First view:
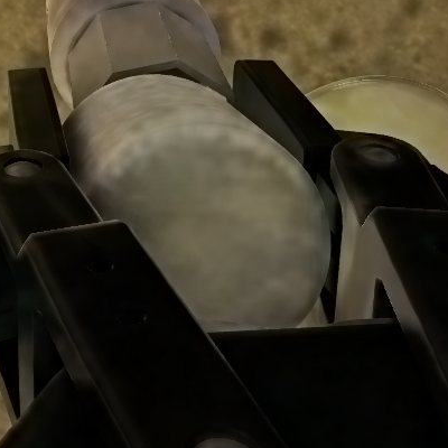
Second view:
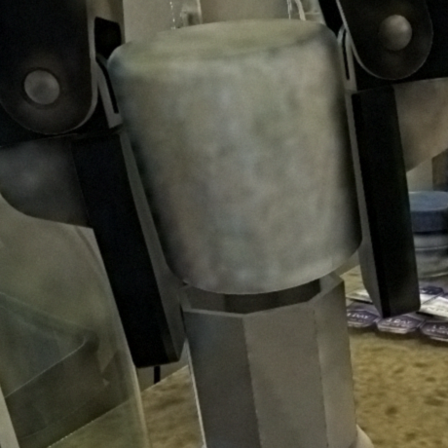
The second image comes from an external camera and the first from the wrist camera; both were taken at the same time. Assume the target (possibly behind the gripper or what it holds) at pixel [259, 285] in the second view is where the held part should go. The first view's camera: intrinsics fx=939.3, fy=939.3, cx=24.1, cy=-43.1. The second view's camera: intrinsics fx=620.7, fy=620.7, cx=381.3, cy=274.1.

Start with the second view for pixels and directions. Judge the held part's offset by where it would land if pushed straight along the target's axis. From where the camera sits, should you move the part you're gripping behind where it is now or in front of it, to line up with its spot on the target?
In front
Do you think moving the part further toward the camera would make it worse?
No
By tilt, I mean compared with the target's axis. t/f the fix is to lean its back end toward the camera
false
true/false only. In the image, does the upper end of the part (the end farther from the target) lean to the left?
true
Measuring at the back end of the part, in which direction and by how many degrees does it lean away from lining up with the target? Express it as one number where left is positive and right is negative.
+3.8°
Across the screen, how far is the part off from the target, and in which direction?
2 mm to the right
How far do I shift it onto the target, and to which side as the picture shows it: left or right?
2 mm to the left
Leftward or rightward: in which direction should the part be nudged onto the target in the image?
Leftward
